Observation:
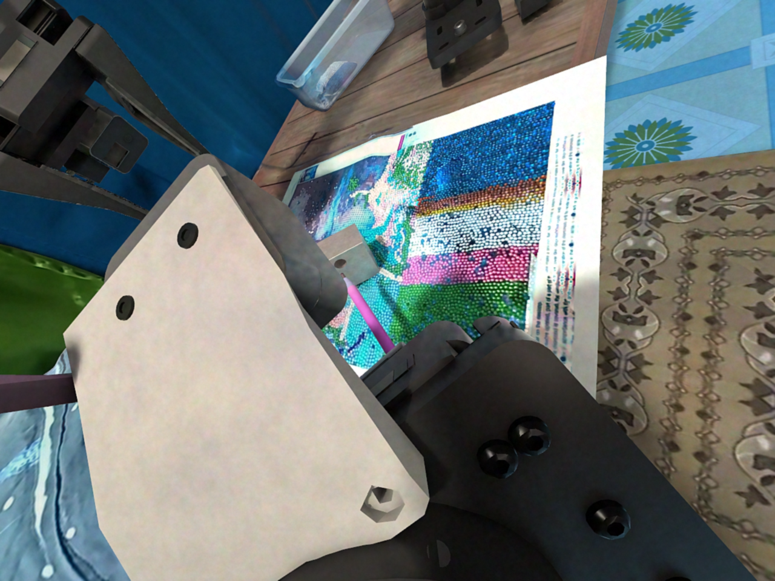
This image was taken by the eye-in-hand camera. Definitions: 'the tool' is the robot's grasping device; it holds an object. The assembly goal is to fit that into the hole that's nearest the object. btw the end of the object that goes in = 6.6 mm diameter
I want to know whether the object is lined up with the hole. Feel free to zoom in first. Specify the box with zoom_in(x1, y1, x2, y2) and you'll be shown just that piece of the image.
zoom_in(300, 220, 400, 320)
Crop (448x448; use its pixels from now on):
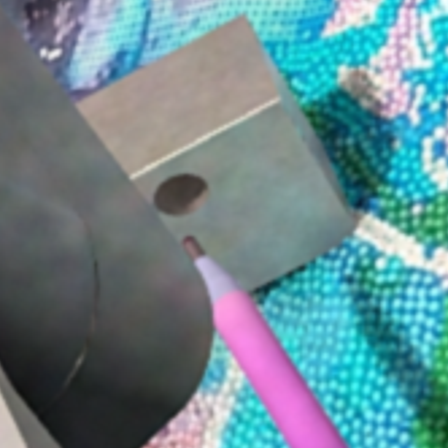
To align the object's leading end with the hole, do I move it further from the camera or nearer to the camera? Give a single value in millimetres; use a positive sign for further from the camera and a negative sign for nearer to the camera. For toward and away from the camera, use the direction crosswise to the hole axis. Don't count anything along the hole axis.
8.1
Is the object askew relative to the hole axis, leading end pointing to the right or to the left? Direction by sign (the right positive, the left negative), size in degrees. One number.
-11
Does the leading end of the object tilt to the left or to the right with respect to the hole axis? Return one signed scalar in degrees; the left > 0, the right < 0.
11
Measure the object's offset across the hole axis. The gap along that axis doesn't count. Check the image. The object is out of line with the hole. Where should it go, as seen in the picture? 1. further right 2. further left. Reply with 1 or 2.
1
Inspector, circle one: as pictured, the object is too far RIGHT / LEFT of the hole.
Left
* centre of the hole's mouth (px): (181, 195)
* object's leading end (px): (187, 240)
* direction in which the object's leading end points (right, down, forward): [-0.50, -0.67, 0.55]
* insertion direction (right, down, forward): [-0.32, -0.74, 0.59]
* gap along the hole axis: 18.7 mm
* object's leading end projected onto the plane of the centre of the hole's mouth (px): (164, 165)
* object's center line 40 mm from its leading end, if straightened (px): (248, 434)
